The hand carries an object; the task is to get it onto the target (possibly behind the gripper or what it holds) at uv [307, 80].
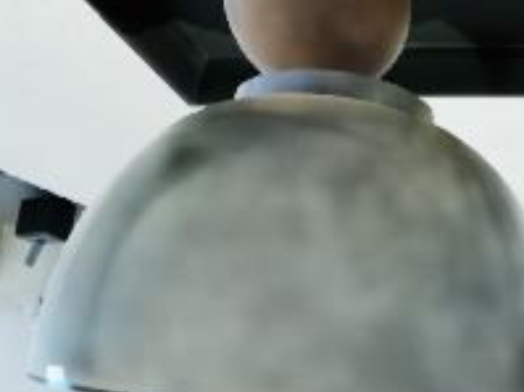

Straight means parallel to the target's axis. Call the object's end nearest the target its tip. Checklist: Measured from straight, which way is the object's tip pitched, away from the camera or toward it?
The tip is pitched 6° toward the camera.
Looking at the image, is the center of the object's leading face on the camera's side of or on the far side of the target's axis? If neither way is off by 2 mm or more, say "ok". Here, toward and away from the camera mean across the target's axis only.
camera's side
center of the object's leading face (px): (334, 109)
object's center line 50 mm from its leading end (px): (307, 333)
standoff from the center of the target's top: 10.0 mm
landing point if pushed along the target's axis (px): (340, 71)
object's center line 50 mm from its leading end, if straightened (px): (307, 330)
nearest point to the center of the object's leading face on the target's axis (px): (301, 118)
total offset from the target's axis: 10.0 mm
